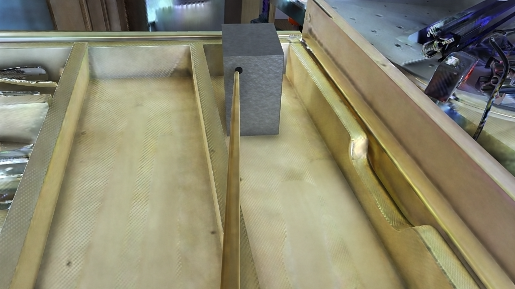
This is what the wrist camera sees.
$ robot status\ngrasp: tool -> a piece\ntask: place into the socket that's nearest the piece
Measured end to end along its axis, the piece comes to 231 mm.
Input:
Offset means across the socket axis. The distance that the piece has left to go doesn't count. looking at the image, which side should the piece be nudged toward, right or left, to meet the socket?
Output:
right
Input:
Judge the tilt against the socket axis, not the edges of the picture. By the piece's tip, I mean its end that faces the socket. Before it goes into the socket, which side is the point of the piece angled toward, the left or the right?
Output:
It's angled toward the right.
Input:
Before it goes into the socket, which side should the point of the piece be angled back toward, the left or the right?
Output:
It should be angled back toward the left.
